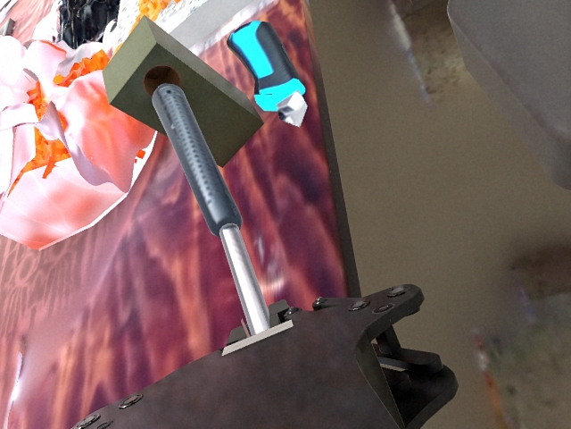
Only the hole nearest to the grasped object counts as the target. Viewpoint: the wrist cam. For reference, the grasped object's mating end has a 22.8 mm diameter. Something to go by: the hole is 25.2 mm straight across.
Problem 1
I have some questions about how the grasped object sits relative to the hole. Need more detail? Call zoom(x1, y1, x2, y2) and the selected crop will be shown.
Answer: zoom(110, 40, 240, 170)
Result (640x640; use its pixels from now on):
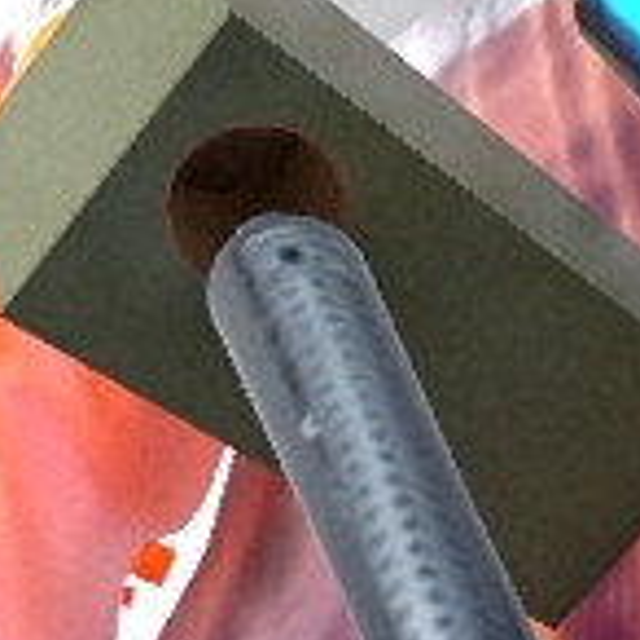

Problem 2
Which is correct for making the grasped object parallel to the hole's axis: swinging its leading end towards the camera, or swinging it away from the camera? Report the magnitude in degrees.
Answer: Towards, 1.1°

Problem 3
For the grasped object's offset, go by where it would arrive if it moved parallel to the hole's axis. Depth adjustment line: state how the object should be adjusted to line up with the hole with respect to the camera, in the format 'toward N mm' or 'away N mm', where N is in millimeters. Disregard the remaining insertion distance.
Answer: toward 6 mm

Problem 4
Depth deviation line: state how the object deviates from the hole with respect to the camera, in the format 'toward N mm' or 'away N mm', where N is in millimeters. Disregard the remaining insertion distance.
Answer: away 6 mm
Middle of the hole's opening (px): [259, 210]
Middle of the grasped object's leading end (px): [276, 258]
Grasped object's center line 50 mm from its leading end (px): [350, 443]
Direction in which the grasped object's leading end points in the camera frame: [-0.38, -0.67, 0.64]
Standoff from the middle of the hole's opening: 3 mm
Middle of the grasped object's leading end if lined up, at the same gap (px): [263, 221]
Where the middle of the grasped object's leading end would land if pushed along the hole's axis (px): [271, 247]
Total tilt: 1.1°
